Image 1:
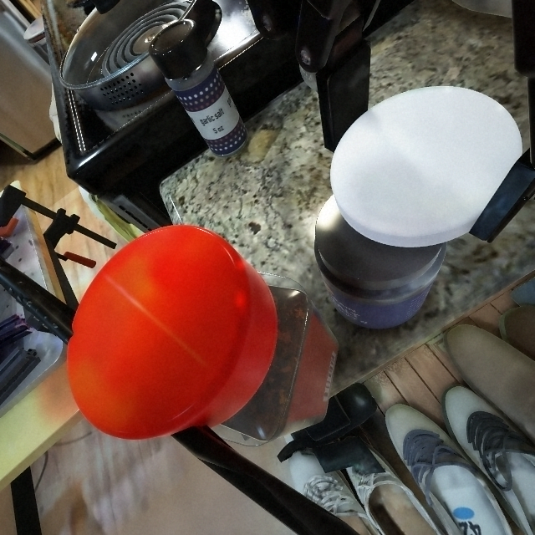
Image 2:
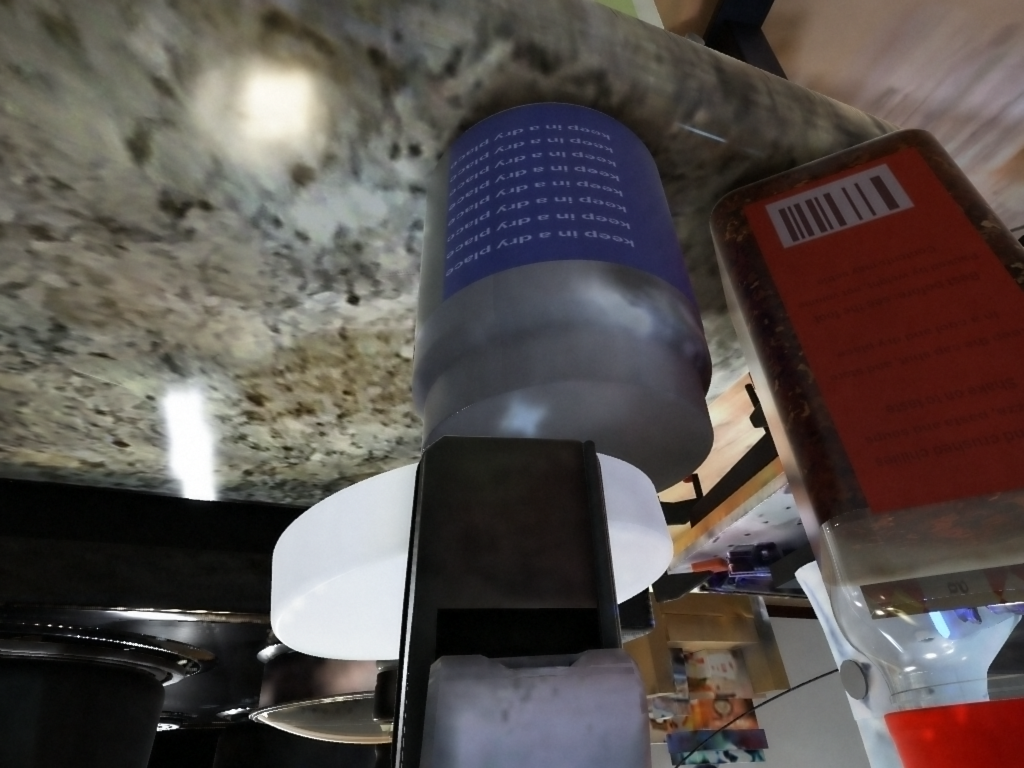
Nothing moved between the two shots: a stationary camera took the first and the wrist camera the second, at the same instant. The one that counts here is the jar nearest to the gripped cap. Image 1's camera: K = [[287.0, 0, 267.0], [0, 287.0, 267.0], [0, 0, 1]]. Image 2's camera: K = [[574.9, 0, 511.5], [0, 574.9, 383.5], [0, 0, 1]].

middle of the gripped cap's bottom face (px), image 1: (413, 173)
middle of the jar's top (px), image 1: (376, 223)
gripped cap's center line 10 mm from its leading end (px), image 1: (414, 158)
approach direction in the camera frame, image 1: [0.33, 0.41, 0.85]
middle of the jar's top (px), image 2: (566, 462)
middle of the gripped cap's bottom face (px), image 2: (474, 541)
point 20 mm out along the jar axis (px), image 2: (576, 560)
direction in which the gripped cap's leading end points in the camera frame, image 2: [-0.19, -0.79, 0.58]
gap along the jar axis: 18 mm
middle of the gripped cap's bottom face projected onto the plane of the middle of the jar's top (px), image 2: (474, 452)
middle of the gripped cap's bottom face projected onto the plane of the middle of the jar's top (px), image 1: (409, 199)
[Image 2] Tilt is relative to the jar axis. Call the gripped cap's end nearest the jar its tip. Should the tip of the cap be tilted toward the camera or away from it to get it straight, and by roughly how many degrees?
Toward the camera, 1.8°
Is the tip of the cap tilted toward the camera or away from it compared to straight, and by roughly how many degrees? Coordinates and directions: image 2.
Away from the camera, 1.8°
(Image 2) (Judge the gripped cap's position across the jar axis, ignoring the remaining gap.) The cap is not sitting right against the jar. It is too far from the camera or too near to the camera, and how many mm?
Too near to the camera, by 6 mm.
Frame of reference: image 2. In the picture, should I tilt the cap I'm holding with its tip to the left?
No
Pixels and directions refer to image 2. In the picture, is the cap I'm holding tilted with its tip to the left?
Yes
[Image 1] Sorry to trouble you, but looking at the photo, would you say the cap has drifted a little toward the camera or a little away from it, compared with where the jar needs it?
away
